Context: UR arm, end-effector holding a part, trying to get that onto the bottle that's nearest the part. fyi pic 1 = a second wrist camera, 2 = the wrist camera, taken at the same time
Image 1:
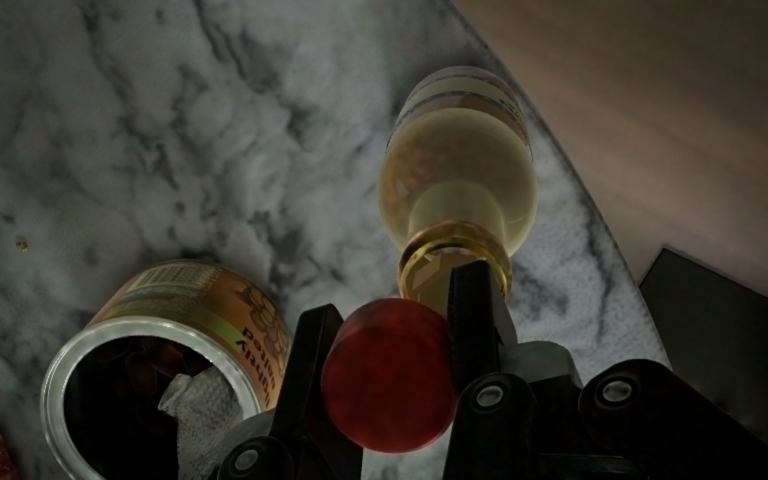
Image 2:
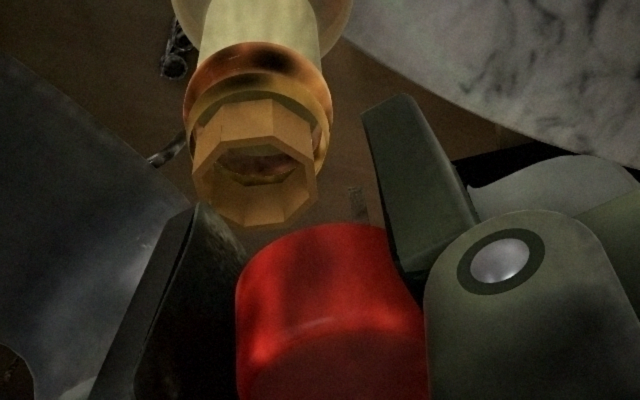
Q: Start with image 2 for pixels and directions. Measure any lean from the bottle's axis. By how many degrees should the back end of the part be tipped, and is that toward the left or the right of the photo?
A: 2°, toward the left.

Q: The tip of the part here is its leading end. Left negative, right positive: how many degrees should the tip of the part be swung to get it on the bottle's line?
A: 2°

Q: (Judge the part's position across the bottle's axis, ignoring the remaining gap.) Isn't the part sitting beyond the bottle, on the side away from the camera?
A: No

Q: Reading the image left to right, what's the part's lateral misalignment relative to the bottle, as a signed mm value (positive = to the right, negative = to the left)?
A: +9.8 mm

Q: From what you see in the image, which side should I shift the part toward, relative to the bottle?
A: The left
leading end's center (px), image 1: (398, 358)
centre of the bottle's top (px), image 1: (454, 311)
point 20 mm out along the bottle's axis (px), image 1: (451, 354)
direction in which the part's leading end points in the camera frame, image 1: [0.12, -0.31, 0.94]
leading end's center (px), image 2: (334, 293)
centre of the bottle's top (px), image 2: (256, 187)
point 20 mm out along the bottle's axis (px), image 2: (256, 286)
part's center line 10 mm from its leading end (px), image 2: (346, 362)
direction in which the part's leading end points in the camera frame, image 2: [-0.11, -0.66, 0.74]
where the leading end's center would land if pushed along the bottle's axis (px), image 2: (320, 178)
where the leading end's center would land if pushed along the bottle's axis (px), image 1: (407, 308)
